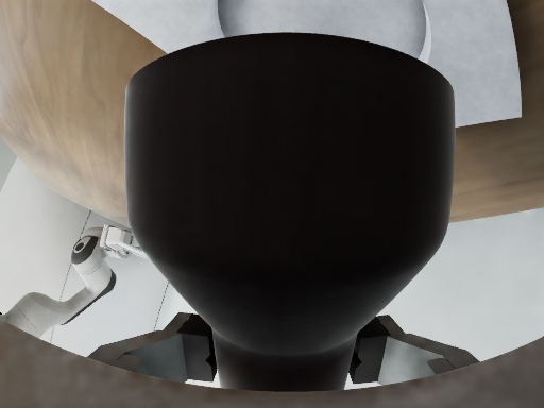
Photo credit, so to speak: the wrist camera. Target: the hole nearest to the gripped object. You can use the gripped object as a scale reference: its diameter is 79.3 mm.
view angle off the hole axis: 33.9°
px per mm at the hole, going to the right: 2.9
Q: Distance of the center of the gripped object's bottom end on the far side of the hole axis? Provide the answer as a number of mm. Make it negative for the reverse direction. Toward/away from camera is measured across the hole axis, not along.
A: -3
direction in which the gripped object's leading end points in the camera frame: [0.01, -0.98, -0.18]
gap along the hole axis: 33 mm
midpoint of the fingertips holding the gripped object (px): (283, 334)
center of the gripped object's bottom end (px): (290, 99)
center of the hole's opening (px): (313, 43)
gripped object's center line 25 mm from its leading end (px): (288, 195)
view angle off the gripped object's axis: 77.9°
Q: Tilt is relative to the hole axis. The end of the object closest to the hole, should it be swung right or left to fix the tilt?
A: It should be swung right.
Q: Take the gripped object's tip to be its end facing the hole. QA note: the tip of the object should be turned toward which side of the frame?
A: Right
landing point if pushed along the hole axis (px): (311, 34)
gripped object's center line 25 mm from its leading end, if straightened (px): (263, 183)
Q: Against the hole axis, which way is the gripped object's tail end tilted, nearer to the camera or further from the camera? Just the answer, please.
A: further
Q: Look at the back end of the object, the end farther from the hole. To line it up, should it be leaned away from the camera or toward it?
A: Toward it
